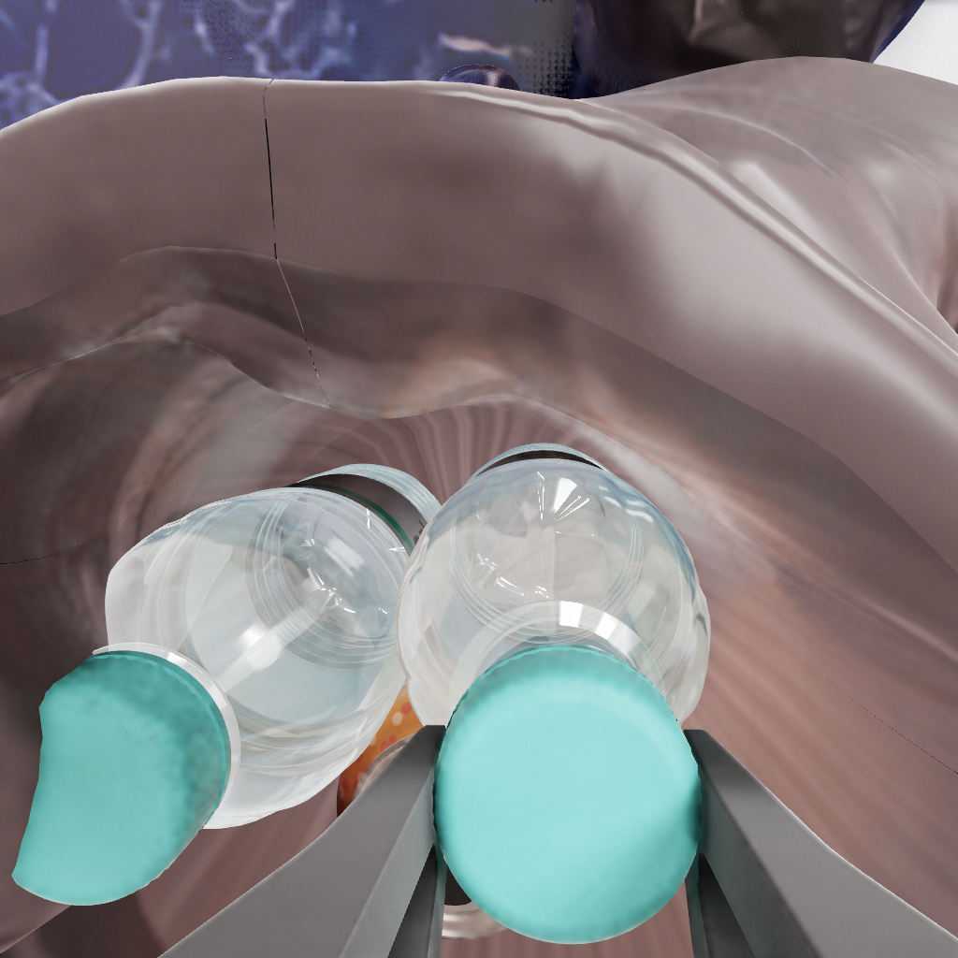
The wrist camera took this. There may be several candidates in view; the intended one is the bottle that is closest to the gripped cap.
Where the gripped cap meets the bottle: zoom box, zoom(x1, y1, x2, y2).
zoom(350, 518, 790, 958)
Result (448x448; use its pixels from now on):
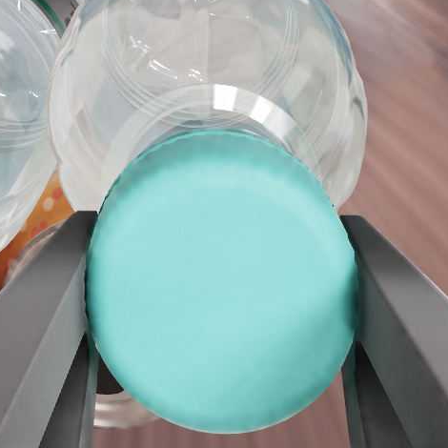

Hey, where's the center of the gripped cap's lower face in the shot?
(216, 251)

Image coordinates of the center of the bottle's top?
(210, 194)

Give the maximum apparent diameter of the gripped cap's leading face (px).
252 px

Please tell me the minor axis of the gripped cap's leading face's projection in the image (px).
244 px

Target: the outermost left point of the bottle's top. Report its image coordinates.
(99, 202)

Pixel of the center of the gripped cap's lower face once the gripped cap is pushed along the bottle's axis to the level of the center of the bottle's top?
(213, 207)

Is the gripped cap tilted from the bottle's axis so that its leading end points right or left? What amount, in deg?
0°

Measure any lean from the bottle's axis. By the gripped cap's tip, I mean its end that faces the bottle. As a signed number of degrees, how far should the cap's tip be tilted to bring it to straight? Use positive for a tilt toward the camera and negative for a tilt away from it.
+5°

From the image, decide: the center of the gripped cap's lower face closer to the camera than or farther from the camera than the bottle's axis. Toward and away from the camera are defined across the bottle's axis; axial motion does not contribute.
farther

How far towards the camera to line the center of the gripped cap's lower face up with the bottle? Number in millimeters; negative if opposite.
+2.0
